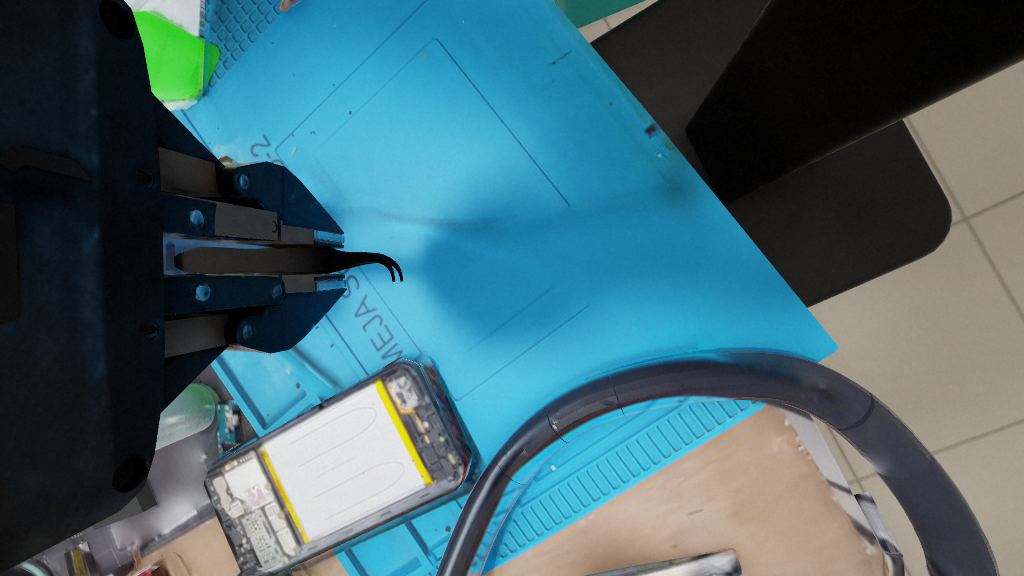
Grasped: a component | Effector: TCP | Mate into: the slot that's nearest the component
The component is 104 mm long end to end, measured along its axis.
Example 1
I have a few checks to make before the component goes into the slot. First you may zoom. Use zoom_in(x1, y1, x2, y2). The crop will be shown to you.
zoom_in(130, 190, 270, 330)
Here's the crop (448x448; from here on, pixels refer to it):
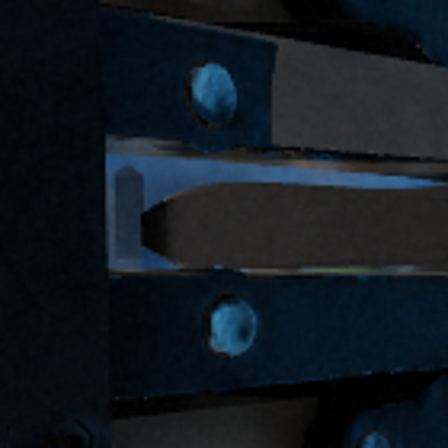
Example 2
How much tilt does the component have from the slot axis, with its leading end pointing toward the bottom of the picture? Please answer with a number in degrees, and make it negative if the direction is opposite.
0
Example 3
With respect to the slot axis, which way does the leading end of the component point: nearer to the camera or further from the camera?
Further
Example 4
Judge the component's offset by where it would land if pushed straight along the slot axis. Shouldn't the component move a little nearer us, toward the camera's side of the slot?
Yes
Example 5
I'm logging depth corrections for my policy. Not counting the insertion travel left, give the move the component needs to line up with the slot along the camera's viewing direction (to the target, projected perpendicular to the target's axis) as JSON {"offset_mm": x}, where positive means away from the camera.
{"offset_mm": -1.7}
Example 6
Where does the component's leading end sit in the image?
(150, 229)
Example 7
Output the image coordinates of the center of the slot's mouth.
(129, 216)
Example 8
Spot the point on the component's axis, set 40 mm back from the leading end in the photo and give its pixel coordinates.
(394, 228)
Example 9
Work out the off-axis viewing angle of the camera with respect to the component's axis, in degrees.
36°
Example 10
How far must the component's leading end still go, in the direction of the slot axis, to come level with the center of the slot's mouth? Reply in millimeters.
1.1 mm
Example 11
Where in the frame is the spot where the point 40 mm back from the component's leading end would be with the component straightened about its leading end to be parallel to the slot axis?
(412, 230)
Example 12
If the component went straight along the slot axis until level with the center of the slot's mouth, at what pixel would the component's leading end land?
(143, 229)
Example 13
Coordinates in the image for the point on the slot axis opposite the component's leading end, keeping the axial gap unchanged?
(136, 216)
